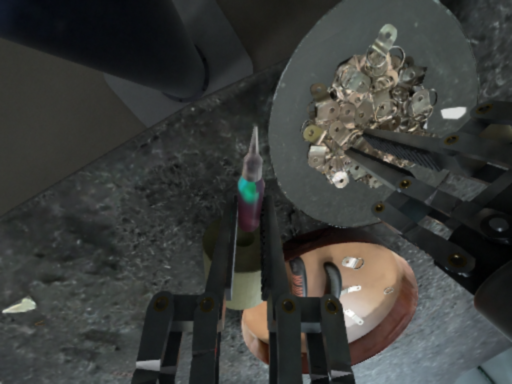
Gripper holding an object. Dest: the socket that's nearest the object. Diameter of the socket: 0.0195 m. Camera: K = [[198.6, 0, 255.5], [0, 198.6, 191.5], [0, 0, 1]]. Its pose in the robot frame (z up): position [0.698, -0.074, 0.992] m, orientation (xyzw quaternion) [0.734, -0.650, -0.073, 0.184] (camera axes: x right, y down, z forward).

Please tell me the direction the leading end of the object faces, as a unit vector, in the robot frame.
[-0.90, -0.11, -0.41]
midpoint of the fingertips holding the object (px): [249, 206]
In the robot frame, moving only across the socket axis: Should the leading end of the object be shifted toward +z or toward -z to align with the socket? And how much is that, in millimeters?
1.4 mm +z
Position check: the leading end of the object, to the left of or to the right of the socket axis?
right
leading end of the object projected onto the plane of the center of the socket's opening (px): [247, 236]
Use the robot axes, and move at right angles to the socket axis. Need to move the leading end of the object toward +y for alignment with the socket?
yes
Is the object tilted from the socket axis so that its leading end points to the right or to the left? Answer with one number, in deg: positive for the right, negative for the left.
0.4
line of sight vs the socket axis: 43.8°
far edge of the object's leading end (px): [248, 215]
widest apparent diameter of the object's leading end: 21 px
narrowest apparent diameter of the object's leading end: 18 px
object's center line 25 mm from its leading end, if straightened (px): [250, 198]
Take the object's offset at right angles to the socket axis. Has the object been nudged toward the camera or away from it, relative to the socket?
Away from it
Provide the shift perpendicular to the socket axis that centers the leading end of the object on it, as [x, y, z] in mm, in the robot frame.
[-0.6, 3.5, 1.4]
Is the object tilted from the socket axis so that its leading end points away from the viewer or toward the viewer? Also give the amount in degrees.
12.5° away
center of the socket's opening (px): [243, 237]
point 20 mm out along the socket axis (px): [244, 219]
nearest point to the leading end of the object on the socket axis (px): [243, 224]
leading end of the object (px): [248, 223]
